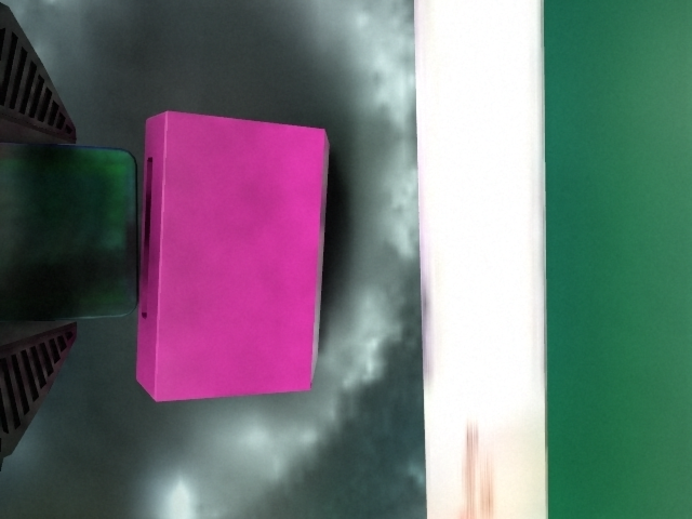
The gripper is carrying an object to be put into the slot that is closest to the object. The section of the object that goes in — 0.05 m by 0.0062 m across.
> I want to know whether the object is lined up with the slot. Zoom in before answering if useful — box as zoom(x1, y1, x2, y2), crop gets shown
zoom(0, 30, 340, 370)
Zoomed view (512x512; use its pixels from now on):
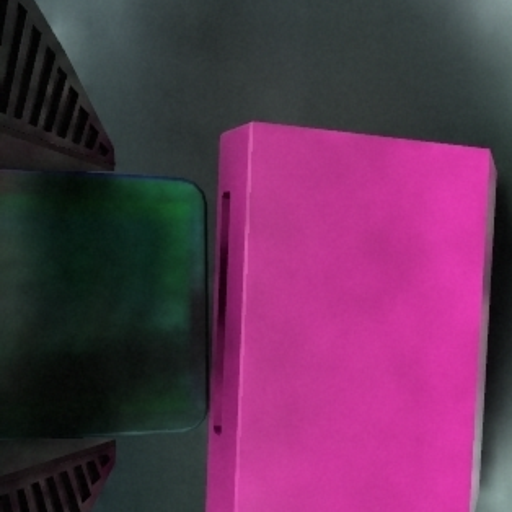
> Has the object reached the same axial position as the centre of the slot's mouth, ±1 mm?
no
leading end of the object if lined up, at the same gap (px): (195, 313)
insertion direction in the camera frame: [0.88, 0.02, 0.47]
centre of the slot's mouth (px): (221, 313)
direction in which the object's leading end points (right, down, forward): [0.87, -0.01, 0.49]
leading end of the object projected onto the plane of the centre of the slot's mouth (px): (231, 306)
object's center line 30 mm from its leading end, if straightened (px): (41, 300)
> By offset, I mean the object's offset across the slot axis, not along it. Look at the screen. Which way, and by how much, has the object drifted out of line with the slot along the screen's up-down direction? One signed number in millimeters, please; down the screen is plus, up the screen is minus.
-1.5 mm
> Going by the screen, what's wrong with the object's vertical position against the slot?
It's high
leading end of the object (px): (205, 305)
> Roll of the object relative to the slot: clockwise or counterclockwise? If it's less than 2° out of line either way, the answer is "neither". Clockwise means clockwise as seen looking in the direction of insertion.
counterclockwise
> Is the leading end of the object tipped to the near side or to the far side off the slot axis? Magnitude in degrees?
far side, 1°
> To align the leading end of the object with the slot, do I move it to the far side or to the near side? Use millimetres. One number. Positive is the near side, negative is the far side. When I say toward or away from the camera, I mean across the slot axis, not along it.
-8.8
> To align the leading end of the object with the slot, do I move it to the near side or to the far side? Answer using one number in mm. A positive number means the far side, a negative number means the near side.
8.8
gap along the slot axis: 5.3 mm
